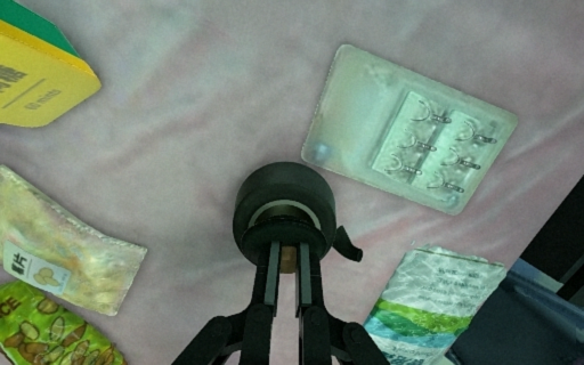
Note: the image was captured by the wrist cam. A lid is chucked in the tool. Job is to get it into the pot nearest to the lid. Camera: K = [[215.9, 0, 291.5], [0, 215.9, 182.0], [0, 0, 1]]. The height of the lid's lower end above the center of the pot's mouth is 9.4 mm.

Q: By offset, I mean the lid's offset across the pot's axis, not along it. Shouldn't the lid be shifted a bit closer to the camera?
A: No
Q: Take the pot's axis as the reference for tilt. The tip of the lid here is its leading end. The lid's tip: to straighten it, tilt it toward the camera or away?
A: Away, by 24°.
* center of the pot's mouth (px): (284, 233)
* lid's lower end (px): (284, 232)
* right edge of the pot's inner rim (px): (316, 235)
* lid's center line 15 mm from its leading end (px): (283, 251)
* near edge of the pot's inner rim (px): (285, 204)
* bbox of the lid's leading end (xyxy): [256, 214, 312, 248]
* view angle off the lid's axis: 55°
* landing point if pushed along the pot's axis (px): (284, 226)
